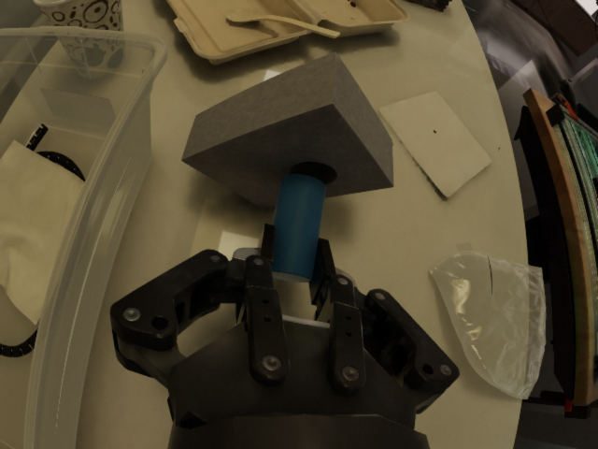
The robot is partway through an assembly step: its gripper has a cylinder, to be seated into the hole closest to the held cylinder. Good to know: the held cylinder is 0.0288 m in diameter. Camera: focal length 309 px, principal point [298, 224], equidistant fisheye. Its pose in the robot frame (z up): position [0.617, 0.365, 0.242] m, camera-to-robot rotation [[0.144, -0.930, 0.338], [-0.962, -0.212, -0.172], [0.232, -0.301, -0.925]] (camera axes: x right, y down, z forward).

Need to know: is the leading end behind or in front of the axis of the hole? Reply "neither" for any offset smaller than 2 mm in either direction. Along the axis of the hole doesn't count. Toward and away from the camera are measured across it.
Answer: behind

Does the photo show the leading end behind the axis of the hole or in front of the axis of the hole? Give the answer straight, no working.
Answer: behind

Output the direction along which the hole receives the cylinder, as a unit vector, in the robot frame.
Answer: [1.00, 0.04, 0.00]

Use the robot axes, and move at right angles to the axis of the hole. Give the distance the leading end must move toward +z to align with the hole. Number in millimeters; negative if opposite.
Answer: 4.9

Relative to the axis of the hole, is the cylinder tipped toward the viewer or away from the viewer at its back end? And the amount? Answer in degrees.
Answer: away, 0.4°

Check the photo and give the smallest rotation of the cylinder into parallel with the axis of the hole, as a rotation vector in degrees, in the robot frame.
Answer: [0, 1, 3]

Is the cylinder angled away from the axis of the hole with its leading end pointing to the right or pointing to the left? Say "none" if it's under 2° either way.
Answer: right

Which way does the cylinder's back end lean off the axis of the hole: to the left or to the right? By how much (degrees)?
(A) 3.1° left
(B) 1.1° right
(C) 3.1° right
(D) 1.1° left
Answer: A

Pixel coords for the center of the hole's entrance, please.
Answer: [313, 174]

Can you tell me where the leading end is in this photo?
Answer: [303, 185]

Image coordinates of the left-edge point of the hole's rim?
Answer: [289, 171]

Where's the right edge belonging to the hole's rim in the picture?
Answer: [337, 176]

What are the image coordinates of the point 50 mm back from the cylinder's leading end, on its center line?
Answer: [290, 262]

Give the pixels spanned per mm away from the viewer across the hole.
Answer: 0.8

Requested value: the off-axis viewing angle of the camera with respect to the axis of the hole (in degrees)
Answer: 61.1°

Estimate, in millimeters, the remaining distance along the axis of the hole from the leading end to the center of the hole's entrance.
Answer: 6.5 mm

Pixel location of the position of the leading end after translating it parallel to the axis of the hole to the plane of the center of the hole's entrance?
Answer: [304, 176]

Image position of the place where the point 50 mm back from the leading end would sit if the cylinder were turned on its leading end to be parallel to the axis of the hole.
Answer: [294, 262]
